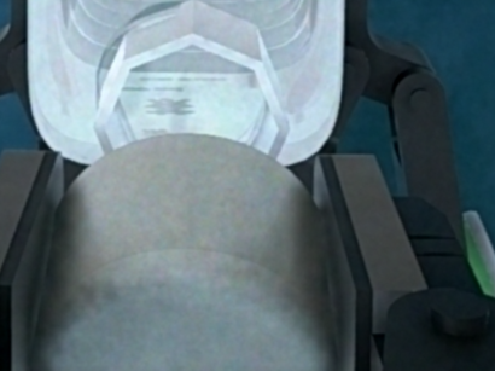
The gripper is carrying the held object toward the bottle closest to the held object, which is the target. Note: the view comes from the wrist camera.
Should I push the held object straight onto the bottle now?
No. Tilt the held object's back end 13 degrees closer to the camera, pivoting on its leading end. Move the held object 5.0 mm closer to the camera. Then push it straight on.

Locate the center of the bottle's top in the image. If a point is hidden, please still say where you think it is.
x=191, y=129

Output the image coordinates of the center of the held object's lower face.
x=187, y=251

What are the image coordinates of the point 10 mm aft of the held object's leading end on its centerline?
x=186, y=313

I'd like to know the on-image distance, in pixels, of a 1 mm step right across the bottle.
7.4

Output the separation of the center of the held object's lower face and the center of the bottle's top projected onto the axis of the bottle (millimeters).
25.0

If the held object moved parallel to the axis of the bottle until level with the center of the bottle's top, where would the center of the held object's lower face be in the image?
x=190, y=165
